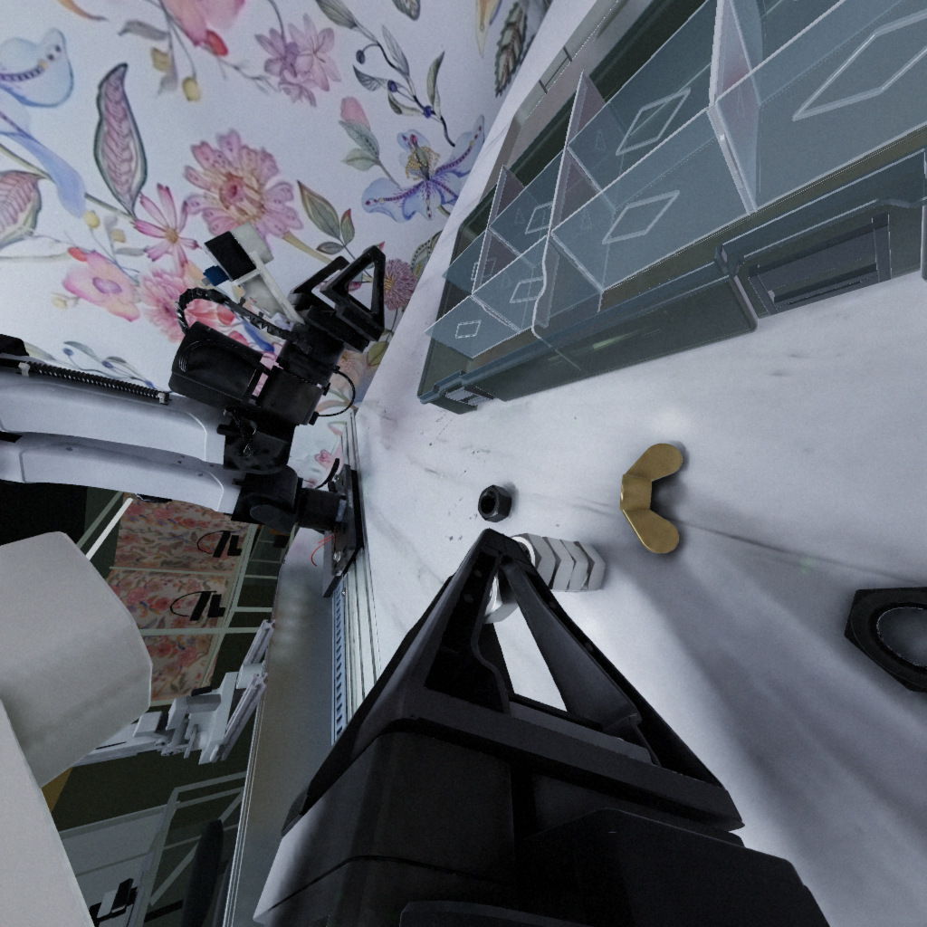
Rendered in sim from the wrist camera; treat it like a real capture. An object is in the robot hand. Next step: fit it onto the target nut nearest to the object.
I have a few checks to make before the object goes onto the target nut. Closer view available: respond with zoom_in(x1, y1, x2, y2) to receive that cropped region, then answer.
zoom_in(460, 480, 640, 660)
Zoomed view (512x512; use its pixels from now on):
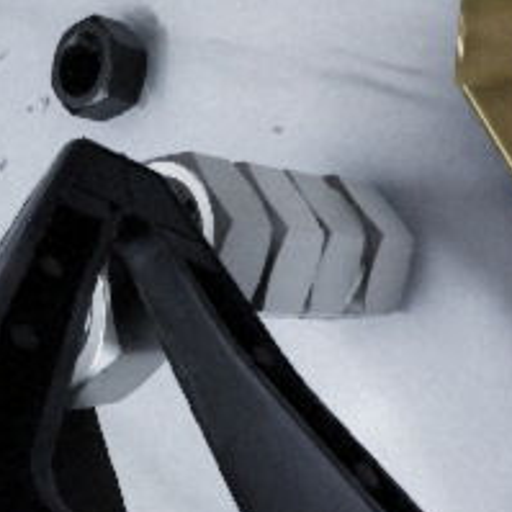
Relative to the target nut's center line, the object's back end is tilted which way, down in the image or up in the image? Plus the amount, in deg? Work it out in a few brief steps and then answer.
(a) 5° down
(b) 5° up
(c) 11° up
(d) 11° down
Leading end at [115, 294]
10 mm back along its center line: [60, 298]
If it were straight, that would be at [61, 290]
The difference has a component of 7.6 px down in the image
At about 8.02 px/mm, that's 7.6 / 8.02 = 0.9 mm
Its back end leans asin(0.9 / 10) = 5° that way, so its leading end points up in the image
Final answer: a
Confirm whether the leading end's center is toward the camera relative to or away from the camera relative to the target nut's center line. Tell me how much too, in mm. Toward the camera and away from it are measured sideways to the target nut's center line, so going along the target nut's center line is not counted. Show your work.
Leading end at [115, 294], target nut at [158, 230]
Gap along the axis ≈ 14.7 mm
Pushed straight on, it lands at [187, 300]
Its miss has a component of 32.1 px toward the camera
Scale that way ≈ 4.87 px/mm
Offset = 32.1 / 4.87 = 6.6 mm
Final answer: 6.6 mm toward
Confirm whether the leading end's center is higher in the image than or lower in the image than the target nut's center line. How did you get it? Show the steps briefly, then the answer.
Leading end at [115, 294], target nut at [158, 230]
Gap along the axis ≈ 14.7 mm
Pushed straight on, it lands at [187, 300]
Its miss has a component of 66.8 px down in the image
Scale that way ≈ 6.87 px/mm
Offset = 66.8 / 6.87 = 9.7 mm
Final answer: lower
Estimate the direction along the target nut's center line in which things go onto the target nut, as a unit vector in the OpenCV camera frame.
[0.79, 0.27, 0.55]
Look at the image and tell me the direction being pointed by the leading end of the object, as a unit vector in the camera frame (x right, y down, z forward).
[0.80, 0.18, 0.57]
